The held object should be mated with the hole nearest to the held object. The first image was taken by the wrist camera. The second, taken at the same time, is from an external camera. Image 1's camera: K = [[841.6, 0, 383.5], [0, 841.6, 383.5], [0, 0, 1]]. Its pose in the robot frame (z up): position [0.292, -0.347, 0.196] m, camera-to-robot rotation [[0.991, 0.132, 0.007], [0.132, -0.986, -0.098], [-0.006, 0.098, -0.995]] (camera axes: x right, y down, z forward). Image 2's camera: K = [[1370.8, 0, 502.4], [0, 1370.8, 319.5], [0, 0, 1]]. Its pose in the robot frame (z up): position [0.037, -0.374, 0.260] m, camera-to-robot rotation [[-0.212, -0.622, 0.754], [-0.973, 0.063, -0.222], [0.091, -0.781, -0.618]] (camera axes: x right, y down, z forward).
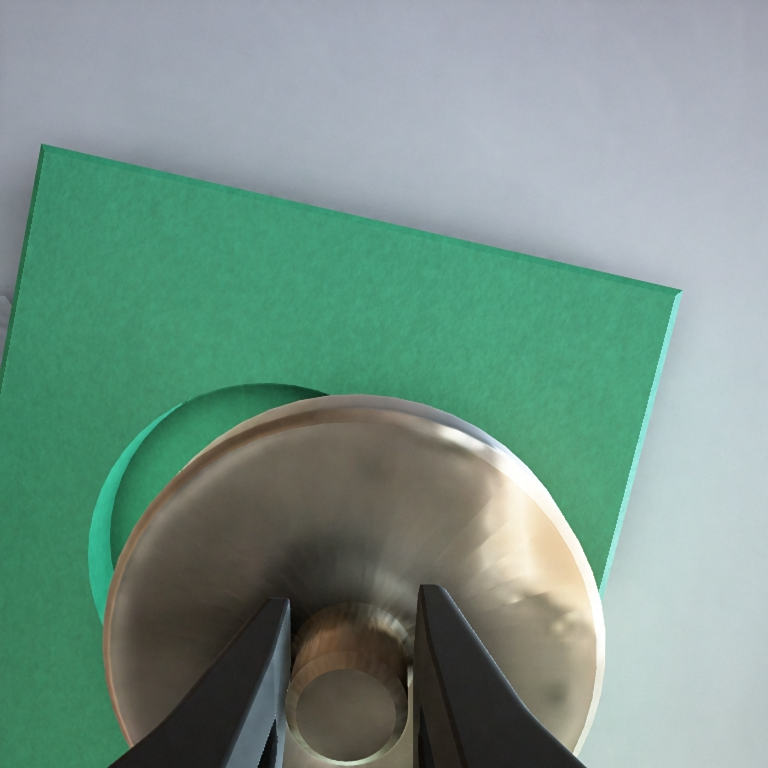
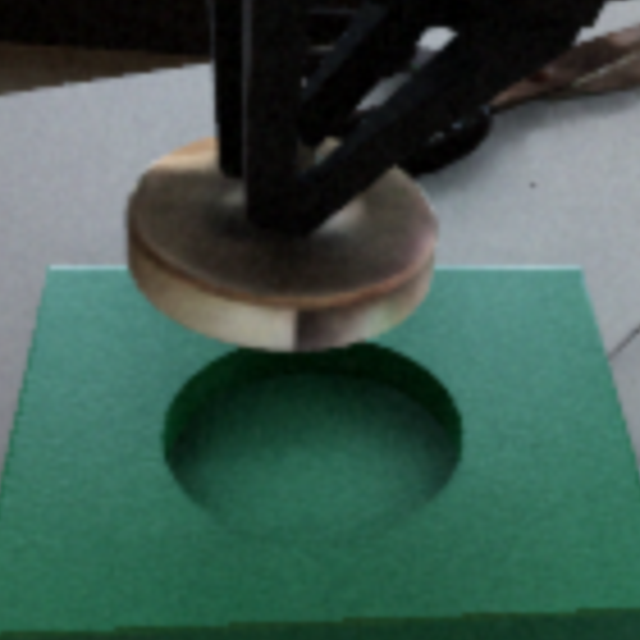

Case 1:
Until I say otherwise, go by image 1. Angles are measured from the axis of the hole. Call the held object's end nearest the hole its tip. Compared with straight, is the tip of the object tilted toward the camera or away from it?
The tip is tilted 4° toward the camera.
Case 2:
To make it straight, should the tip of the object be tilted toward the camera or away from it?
The tip should be tilted 4° away from the camera.
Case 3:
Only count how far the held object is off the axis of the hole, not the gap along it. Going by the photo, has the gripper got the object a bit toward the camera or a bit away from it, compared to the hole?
A bit toward the camera, 8 mm.
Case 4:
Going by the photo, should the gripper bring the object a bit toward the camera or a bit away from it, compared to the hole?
A bit away from the camera, 8 mm.
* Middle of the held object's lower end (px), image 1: [357, 616]
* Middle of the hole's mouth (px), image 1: [267, 561]
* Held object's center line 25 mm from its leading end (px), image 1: [347, 704]
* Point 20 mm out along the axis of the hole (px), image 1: [250, 597]
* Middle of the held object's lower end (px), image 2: [282, 258]
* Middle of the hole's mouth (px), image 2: [314, 429]
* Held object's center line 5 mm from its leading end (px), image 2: [283, 240]
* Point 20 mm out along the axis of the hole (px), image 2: [315, 364]
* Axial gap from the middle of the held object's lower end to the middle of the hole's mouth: 37 mm
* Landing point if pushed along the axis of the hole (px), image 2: [283, 379]
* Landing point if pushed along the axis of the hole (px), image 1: [364, 546]
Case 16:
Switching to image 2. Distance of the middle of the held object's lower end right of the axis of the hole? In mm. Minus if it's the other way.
-7
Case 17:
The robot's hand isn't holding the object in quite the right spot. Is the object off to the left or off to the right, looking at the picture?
It's off to the left.
